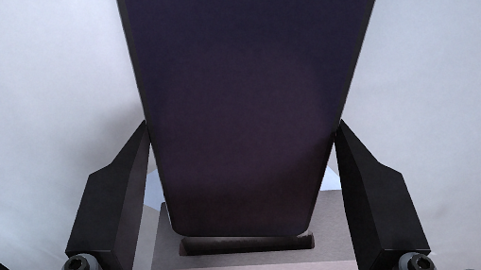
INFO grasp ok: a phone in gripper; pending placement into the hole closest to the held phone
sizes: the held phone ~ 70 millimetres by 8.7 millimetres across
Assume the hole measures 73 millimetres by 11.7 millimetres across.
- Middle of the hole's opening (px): (245, 243)
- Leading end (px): (239, 231)
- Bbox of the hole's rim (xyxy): [178, 229, 315, 256]
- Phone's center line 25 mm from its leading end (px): (240, 204)
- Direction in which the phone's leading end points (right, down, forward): [0.01, 0.64, 0.76]
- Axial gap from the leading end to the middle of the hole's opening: 7.6 mm
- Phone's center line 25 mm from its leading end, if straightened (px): (233, 203)
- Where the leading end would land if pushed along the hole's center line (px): (241, 238)
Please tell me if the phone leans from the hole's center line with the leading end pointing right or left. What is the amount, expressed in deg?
7 deg left
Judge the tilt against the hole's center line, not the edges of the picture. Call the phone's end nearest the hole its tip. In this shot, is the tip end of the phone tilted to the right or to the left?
It's tilted to the left.
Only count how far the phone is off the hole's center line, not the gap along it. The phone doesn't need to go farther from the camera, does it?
No, it doesn't.
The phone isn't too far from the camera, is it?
Yes, it is.
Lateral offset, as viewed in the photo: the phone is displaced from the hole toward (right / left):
Left
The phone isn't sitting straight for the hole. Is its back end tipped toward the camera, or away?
Toward
